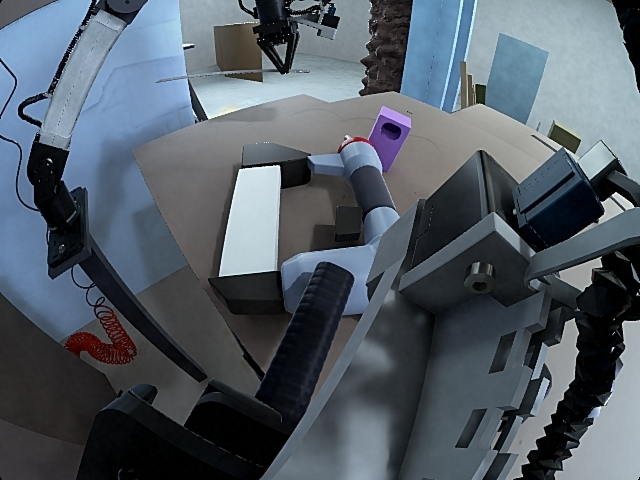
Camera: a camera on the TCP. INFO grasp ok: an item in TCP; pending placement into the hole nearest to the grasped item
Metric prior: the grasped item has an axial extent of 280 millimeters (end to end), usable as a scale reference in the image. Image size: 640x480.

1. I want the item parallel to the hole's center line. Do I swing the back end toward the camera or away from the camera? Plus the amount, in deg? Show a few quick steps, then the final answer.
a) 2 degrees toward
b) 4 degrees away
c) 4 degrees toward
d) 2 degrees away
Leading end at [334, 273]
50 mm back along its center line: [311, 332]
If it were straight, that would be at [315, 336]
The difference has a component of 2.2 px toward the camera
At about 0.66 px/mm, that's 2.2 / 0.66 = 3.3 mm
Its back end leans asin(3.3 / 50) = 4° that way, so its leading end points away from the camera
So: b
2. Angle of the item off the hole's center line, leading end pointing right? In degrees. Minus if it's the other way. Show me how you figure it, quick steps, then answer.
Leading end at [334, 273]
50 mm back along its center line: [311, 332]
If it were straight, that would be at [315, 336]
The difference has a component of 4.7 px left
At about 1.65 px/mm, that's 4.7 / 1.65 = 2.8 mm
Its back end leans asin(2.8 / 50) = 3° that way, so its leading end points right
So: +3
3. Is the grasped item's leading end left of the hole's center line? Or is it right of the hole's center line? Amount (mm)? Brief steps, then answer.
Leading end at [334, 273], hole at [390, 131]
Gap along the axis ≈ 283.1 mm
Pushed straight in, it lands at [377, 127]
Its miss has a component of 14.5 px left
Scale that way ≈ 0.66 px/mm
Offset = 14.5 / 0.66 = 22.0 mm
So: 22.0 mm left
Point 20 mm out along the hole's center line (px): [390, 136]
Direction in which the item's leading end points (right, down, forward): [0.32, -0.63, 0.71]
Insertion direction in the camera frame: [0.27, -0.69, 0.67]
